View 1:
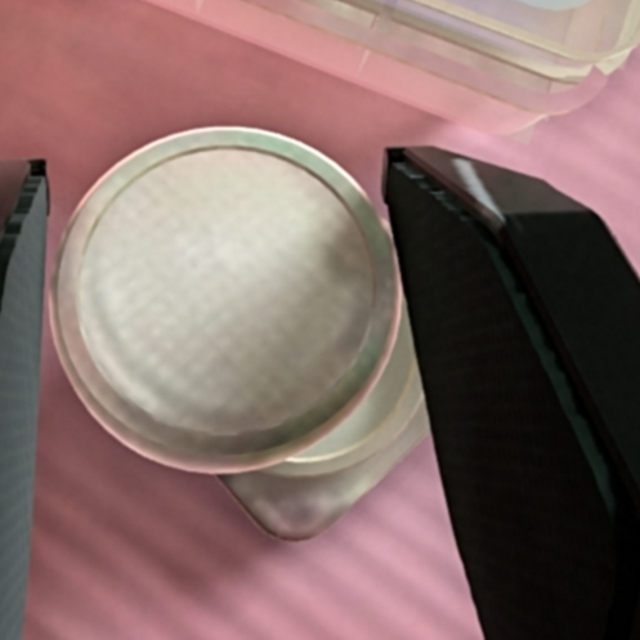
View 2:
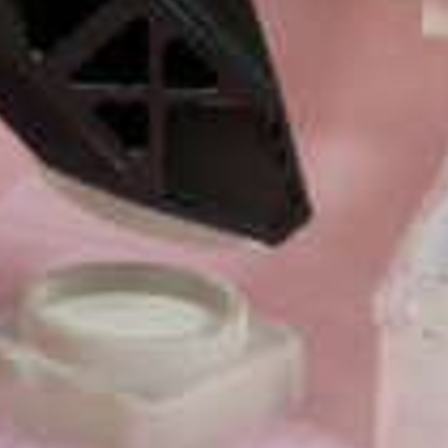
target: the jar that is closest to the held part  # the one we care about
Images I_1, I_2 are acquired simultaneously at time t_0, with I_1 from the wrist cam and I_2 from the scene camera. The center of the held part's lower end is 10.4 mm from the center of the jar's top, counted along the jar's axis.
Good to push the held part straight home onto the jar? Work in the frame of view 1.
No. Swing the held part's rear end 4° left and 13° down in the image, pivoting on its leading end. Shift the held part 8 mm right and 4 mm down in the image. Then guide it straight on.
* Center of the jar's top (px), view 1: [303, 342]
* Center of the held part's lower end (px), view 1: [223, 300]
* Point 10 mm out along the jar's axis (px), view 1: [310, 342]
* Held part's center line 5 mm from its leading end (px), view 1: [227, 286]
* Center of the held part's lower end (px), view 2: [158, 188]
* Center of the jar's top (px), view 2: [135, 300]
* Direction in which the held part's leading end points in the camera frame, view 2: [-0.26, 0.90, 0.35]
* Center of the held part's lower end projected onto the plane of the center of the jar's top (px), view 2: [155, 273]
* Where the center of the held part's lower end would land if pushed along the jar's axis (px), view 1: [223, 304]

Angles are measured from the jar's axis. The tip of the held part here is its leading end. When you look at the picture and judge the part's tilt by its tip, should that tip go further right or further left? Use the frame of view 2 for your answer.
The tip should go further right.

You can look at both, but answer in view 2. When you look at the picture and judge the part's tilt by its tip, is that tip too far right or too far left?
The tip is too far left.
